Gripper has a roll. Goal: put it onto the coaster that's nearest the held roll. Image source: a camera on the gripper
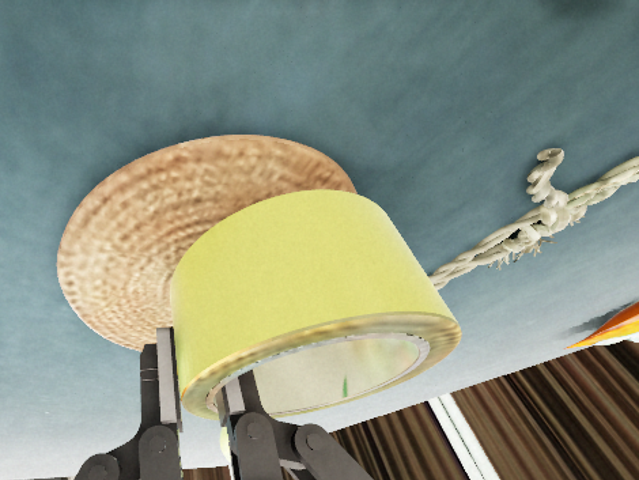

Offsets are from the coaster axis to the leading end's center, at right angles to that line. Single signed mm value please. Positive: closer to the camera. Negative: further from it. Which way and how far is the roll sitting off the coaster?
10.8
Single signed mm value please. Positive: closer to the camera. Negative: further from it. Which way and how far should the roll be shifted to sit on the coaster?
-10.8
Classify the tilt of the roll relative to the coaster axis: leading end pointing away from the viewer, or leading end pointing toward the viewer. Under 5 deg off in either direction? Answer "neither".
neither
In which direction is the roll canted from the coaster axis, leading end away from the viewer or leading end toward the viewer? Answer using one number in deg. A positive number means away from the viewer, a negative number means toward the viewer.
-1
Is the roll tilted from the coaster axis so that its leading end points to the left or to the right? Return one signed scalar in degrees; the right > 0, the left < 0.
0
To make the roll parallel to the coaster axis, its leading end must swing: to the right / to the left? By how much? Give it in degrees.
0 deg
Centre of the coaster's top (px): (217, 290)
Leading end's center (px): (276, 284)
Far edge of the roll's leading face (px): (281, 331)
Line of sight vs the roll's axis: 56 deg
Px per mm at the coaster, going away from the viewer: 1.1
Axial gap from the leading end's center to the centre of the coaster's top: 14.5 mm
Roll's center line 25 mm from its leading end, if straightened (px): (291, 329)
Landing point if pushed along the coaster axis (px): (268, 262)
